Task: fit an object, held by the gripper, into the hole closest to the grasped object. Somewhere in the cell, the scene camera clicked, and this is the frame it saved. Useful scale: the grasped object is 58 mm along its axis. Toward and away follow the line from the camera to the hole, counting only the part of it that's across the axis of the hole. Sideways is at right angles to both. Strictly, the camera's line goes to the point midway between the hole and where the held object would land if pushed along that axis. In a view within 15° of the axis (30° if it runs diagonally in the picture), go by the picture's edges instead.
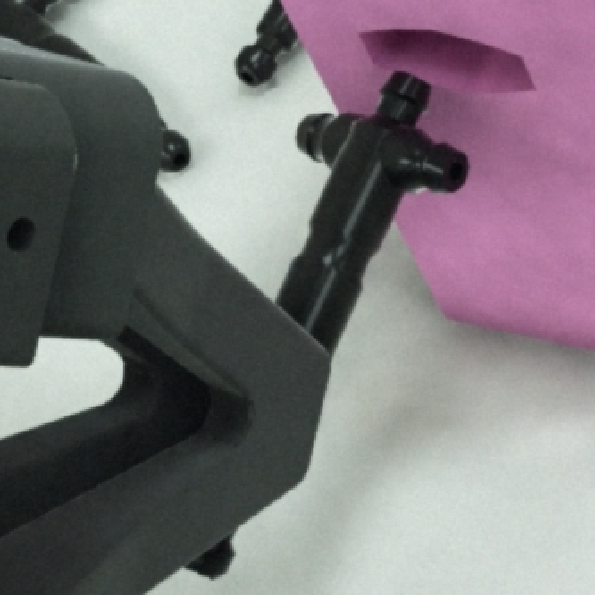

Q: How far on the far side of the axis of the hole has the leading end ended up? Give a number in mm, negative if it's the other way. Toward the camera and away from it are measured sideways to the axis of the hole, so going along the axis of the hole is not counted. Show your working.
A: Leading end at (412,80), hole at (445,61)
Gap along the axis ≈ 2.1 mm
Pushed straight in, it lands at (421,66)
Its miss has a component of 18.6 px to the far side
Scale that way ≈ 4.86 px/mm
Offset = 18.6 / 4.86 = 3.8 mm
=> 3.8
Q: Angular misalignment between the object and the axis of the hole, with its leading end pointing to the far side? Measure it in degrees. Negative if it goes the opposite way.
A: -18
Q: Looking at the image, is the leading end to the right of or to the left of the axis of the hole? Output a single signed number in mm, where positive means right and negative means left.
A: -1.8
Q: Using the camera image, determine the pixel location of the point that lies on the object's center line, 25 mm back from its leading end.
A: (321,287)
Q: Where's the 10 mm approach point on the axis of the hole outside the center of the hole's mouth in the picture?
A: (399,125)
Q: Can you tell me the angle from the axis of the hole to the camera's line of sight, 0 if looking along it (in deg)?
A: 58
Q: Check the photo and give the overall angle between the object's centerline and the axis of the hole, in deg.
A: 21
